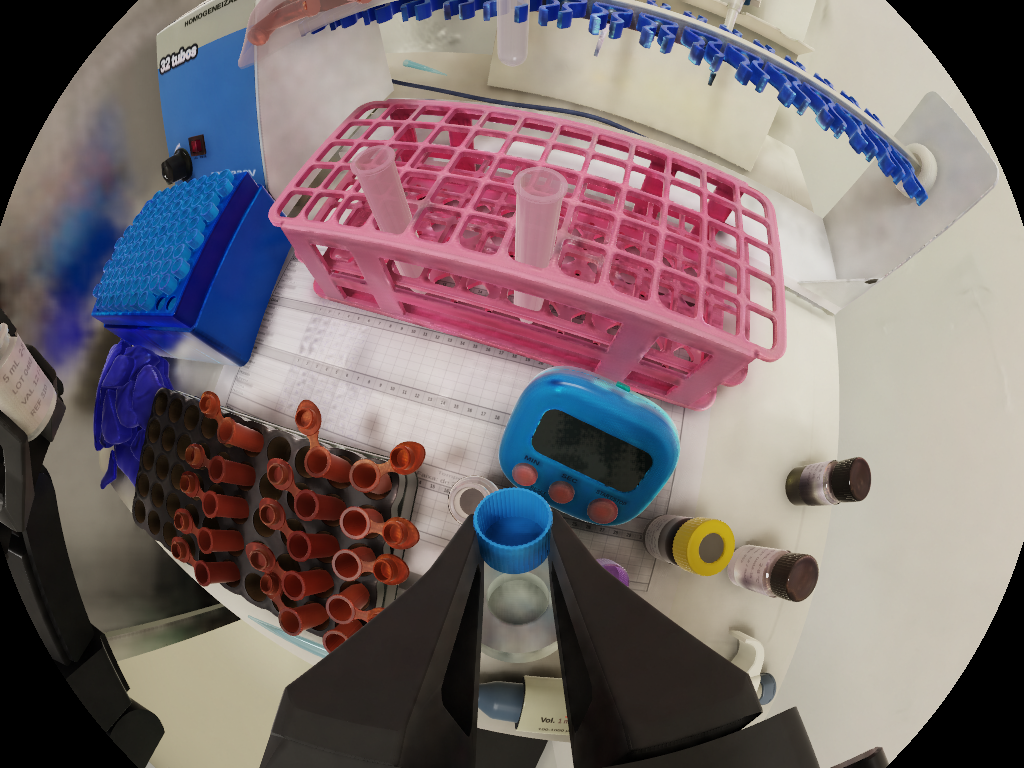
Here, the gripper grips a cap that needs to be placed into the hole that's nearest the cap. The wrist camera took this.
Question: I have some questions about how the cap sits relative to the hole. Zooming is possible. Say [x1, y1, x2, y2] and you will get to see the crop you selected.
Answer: [420, 470, 620, 670]
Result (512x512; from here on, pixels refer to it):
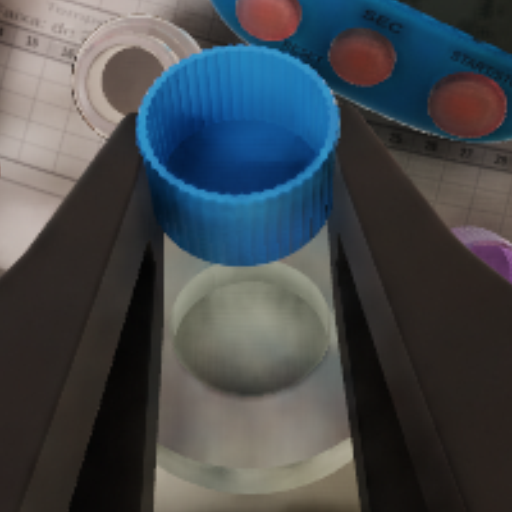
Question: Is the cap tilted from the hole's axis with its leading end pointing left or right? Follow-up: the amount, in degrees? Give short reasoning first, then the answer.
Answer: Leading end at (242,191)
10 mm back along its center line: (239,142)
If it were straight, that would be at (240,141)
The difference has a component of 1.5 px left
At about 9.43 px/mm, that's 1.5 / 9.43 = 0.2 mm
Its tail end leans asin(0.2 / 10) = 1° that way, so its leading end points right
Final answer: right, 1°
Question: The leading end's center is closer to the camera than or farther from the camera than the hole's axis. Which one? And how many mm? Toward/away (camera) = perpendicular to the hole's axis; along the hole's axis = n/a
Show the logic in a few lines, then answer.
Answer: Leading end at (242,191), hole at (250,324)
Gap along the axis ≈ 40.6 mm
Pushed straight in, it lands at (249,334)
Its miss has a component of 10.2 px closer to the camera
Scale that way ≈ 5.84 px/mm
Offset = 10.2 / 5.84 = 1.7 mm
Final answer: closer, 1.7 mm
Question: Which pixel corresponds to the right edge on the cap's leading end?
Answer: (335,185)
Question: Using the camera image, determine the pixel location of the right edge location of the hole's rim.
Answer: (330,320)
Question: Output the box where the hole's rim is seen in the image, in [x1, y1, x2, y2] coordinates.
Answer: [169, 257, 331, 396]
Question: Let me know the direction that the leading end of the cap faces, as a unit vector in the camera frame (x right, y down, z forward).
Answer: [0.04, 0.84, 0.53]
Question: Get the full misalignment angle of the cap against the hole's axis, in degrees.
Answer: 1°
